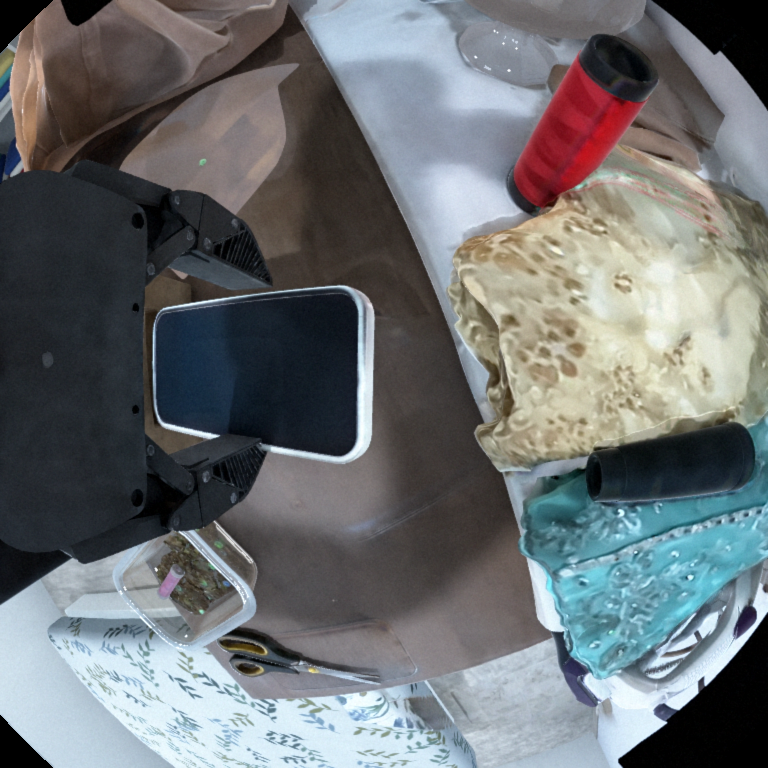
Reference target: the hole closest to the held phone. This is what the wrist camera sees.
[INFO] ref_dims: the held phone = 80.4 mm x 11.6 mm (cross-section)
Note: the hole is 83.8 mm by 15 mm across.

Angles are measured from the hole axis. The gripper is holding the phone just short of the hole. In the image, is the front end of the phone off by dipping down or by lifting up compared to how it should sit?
up
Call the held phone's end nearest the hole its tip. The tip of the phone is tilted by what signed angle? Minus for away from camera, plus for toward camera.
-18°
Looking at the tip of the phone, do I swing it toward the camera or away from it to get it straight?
Toward
